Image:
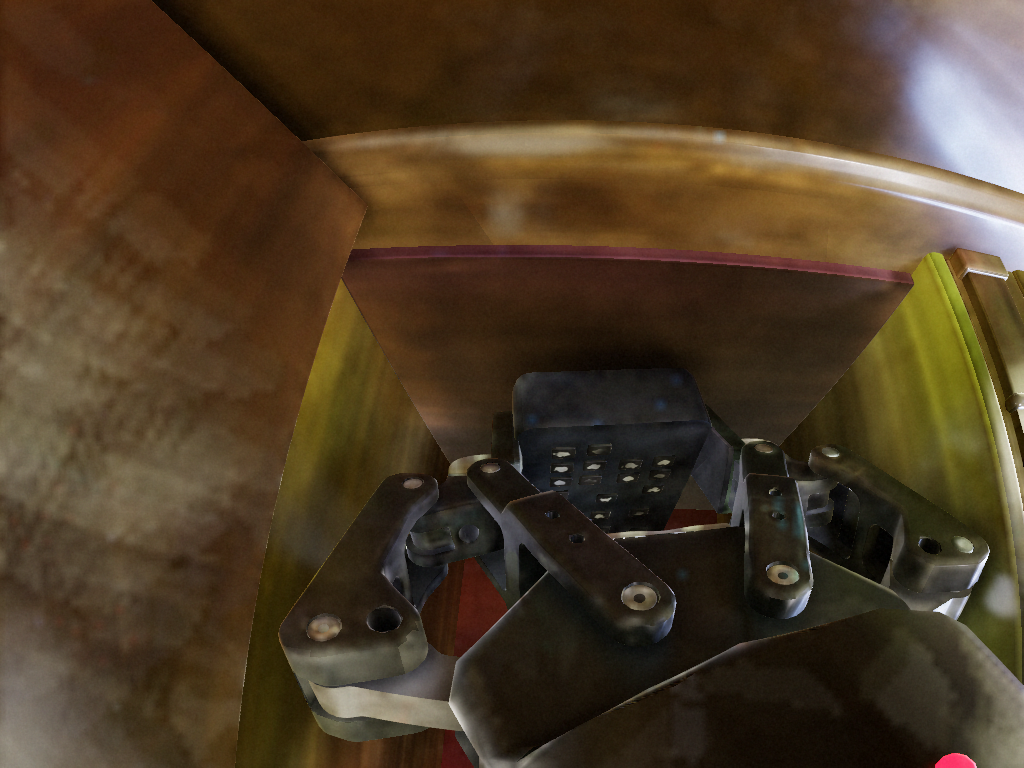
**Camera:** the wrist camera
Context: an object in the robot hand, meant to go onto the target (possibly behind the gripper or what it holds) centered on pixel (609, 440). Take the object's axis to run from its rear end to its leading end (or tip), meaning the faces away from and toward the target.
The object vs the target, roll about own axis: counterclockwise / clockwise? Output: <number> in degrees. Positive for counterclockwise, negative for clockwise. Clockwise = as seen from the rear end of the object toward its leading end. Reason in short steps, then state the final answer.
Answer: Across its leading end, its midline runs from [516, 486] to [651, 478]
Matched to the target, that would run from [516, 489] to [652, 475]
So it's rolled about 5° clockwise
=> -5

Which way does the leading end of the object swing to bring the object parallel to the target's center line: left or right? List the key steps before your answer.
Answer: Leading end at [585, 482]
10 mm back along its center line: [588, 504]
If it were straight, that would be at [584, 506]
The difference has a component of 4.1 px right
At about 2.52 px/mm, that's 4.1 / 2.52 = 1.6 mm
Its rear end leans asin(1.6 / 10) = 9° that way, so its leading end points left
=> right

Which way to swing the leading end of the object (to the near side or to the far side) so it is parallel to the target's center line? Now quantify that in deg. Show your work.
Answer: If it were straight, the object would be seen about 73° from end-on
It's seen about 59° from end-on
Its rear end leans 73 - 59 = 14° to the near side, so its leading end points to the far side
=> 14° to the near side

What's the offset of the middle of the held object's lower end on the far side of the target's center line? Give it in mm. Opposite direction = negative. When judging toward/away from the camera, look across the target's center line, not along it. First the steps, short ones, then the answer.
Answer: Leading end at [585, 482], target at [609, 440]
Gap along the axis ≈ 23.1 mm
Pushed straight on, it lands at [587, 430]
Its miss has a component of 9.7 px to the near side
Scale that way ≈ 0.89 px/mm
Offset = 9.7 / 0.89 = 10.9 mm
=> -10.9

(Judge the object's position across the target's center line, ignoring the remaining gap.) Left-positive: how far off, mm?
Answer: 9.5 mm

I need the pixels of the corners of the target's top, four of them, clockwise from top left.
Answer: [328, 260], [917, 283], [716, 510], [471, 500]

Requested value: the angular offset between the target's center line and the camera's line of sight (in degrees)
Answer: 68

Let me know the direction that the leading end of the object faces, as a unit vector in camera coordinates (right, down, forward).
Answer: [-0.04, -0.73, 0.68]

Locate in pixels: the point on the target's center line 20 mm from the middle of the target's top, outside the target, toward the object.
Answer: [608, 484]

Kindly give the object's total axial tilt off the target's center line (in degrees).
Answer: 17
